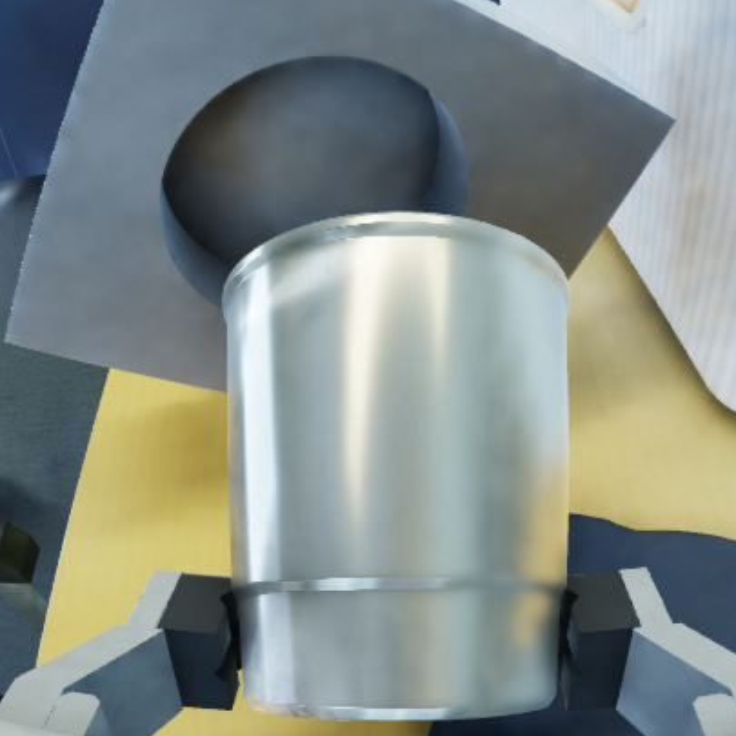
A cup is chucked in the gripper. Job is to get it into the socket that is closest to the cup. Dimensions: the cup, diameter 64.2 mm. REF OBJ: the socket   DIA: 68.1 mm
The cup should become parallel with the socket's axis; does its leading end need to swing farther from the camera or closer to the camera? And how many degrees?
18° farther
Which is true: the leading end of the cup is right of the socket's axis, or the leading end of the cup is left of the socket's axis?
right
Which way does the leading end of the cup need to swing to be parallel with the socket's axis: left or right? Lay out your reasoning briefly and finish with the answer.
Leading end at (396,310)
50 mm back along its center line: (399,583)
If it were straight, that would be at (488,531)
The difference has a component of 106.1 px left
At about 6.69 px/mm, that's 106.1 / 6.69 = 15.9 mm
Its rear end leans asin(15.9 / 50) = 19° that way, so its leading end points right
So: left
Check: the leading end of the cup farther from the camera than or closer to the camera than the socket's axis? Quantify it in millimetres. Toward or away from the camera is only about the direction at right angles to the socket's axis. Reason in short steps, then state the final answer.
Leading end at (396,310), socket at (318,206)
Gap along the axis ≈ 32.1 mm
Pushed straight in, it lands at (358,219)
Its miss has a component of 26.2 px farther from the camera
Scale that way ≈ 3.82 px/mm
Offset = 26.2 / 3.82 = 6.9 mm
So: 6.9 mm farther
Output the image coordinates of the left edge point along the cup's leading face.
(233,323)
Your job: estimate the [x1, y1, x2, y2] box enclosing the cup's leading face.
[223, 208, 568, 378]
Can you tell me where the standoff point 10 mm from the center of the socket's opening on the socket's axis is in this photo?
(327,231)
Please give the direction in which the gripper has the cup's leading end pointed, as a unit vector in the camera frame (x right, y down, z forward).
[0.00, -0.84, 0.55]
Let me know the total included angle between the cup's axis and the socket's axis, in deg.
26
